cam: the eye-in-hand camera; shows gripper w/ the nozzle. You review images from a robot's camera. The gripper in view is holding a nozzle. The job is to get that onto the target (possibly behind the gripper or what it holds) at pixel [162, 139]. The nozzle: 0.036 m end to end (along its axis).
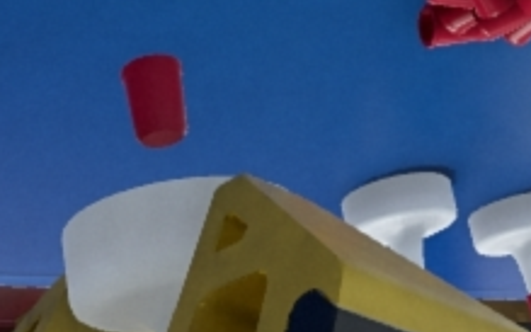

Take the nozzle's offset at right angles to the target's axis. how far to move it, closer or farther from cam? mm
closer, 4.5 mm
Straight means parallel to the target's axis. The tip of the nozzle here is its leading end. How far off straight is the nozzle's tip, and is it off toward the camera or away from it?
2°, away from the camera
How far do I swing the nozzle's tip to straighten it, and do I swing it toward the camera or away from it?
2°, toward the camera
